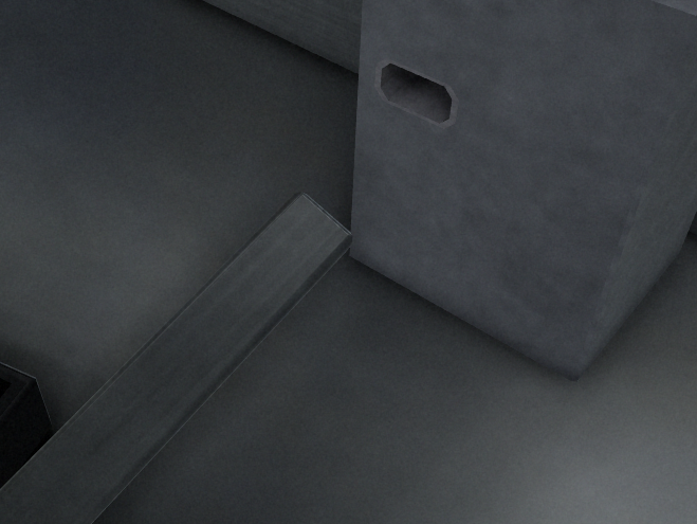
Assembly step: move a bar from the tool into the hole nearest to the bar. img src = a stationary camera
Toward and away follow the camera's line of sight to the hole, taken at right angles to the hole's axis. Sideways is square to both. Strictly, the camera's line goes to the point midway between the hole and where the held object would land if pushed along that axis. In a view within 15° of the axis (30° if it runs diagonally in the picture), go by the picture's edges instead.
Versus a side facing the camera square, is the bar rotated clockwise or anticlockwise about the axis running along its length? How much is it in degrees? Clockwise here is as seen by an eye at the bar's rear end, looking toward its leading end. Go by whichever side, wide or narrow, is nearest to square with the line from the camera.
5° anticlockwise

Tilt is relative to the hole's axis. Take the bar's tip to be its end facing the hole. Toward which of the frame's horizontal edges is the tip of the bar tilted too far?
Toward the top edge

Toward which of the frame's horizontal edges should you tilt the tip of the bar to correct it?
Toward the bottom edge

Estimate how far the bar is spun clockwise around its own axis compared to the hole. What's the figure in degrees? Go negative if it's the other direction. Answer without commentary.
23

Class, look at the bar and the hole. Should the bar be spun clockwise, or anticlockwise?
anticlockwise

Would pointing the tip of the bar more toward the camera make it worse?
Yes

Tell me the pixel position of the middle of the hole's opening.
(415, 93)

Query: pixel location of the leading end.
(325, 216)

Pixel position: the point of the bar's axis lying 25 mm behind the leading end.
(199, 348)

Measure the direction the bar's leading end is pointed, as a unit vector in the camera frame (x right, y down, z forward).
[0.67, -0.66, 0.34]

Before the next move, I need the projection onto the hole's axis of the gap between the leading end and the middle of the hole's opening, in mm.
24

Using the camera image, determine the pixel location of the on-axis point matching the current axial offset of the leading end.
(308, 187)

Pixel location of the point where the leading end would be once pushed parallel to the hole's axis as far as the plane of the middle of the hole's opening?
(429, 121)
